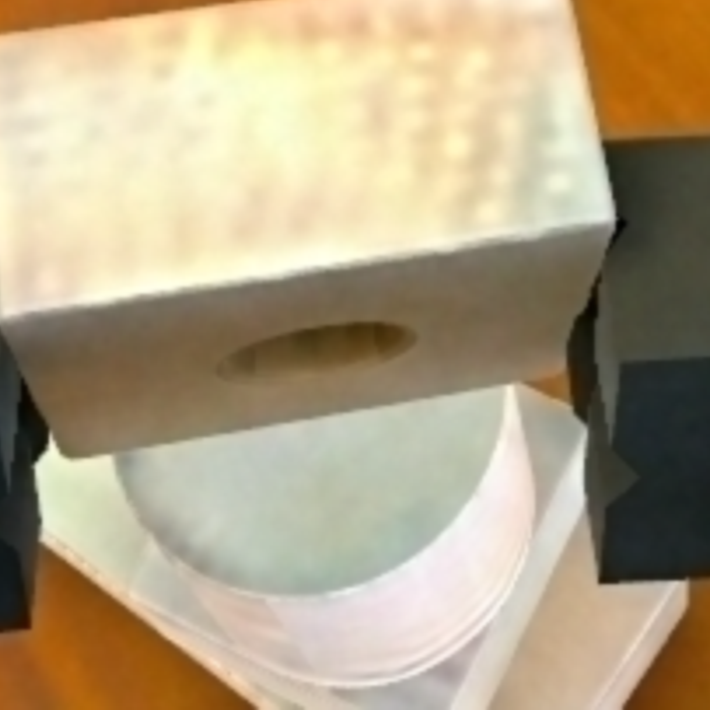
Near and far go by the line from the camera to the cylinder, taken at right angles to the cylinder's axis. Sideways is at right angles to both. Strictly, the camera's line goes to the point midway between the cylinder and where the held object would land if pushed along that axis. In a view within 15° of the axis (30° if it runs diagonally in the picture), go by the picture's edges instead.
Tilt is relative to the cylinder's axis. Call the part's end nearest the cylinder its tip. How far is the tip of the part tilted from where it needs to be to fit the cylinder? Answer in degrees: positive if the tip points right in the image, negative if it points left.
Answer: -6°
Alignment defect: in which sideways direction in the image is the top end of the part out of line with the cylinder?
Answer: Right
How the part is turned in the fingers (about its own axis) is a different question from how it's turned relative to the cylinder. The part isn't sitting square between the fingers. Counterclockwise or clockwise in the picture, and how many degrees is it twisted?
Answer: Counterclockwise, 6°
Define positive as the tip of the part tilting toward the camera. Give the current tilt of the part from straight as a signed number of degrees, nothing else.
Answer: -7
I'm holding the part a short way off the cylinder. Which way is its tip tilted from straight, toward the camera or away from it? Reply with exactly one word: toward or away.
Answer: away
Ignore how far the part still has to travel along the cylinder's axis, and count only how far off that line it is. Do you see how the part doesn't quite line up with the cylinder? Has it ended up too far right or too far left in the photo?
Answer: It's ended up too far right.
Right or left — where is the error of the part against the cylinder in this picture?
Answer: Right
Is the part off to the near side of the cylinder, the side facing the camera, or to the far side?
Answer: near
